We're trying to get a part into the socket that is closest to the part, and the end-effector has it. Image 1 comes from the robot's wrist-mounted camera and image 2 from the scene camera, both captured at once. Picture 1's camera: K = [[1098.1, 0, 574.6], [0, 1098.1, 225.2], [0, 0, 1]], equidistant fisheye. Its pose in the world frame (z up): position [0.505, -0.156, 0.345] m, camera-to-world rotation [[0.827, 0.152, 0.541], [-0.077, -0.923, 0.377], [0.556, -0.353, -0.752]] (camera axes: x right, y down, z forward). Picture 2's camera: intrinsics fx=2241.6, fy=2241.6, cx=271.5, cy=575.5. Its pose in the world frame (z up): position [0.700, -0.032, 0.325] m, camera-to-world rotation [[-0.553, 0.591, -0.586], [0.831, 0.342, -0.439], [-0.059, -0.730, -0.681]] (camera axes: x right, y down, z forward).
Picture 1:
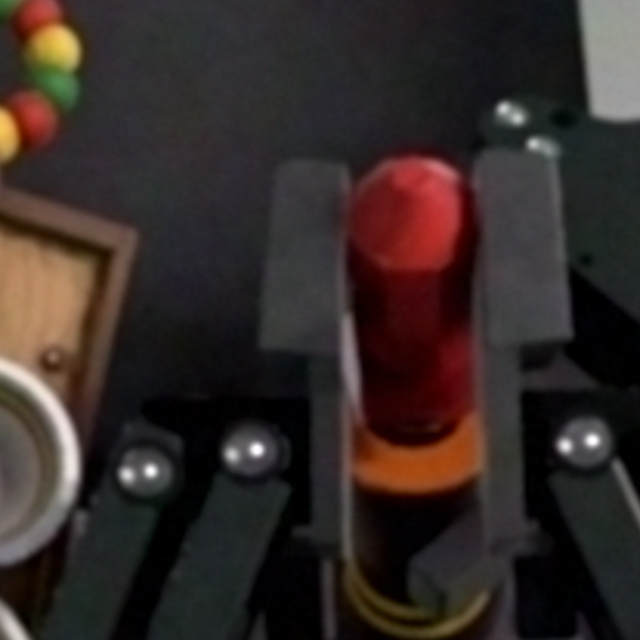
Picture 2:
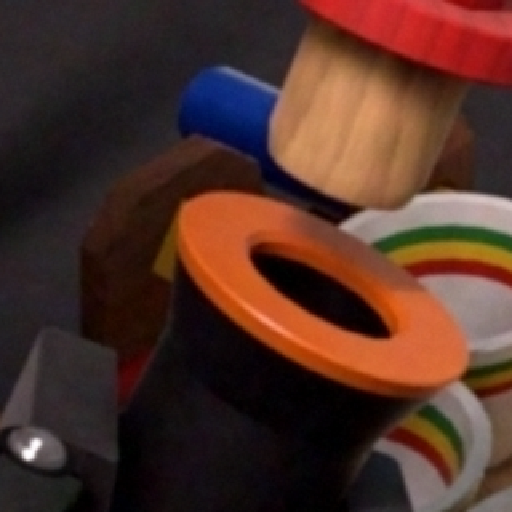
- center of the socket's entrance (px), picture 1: (410, 400)
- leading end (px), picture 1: (415, 390)
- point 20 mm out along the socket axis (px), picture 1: (407, 313)
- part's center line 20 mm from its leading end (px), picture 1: (414, 312)
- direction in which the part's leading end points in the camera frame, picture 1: [-0.11, 0.57, 0.81]
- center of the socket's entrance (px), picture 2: (328, 283)
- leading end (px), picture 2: (337, 177)
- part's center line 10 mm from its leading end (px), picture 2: (383, 67)
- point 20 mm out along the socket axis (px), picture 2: (442, 81)
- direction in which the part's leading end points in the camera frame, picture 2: [-0.36, 0.82, 0.44]
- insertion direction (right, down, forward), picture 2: [-0.45, 0.76, 0.47]
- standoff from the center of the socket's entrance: 8 mm
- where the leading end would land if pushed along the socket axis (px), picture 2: (292, 259)
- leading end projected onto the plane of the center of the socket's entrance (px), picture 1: (417, 423)
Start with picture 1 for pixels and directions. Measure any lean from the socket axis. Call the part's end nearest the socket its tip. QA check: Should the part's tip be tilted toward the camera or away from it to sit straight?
The tip should be tilted 6.6° toward the camera.
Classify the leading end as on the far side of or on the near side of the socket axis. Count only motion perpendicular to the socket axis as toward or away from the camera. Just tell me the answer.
near side
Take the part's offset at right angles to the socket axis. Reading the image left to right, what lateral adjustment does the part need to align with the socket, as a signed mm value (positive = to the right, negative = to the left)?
-1 mm
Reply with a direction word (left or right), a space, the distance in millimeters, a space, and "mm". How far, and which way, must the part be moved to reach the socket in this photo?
left 1 mm
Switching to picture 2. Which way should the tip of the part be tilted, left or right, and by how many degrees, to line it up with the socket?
Left, 6.1 degrees
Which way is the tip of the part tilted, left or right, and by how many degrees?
Right, 6.1 degrees
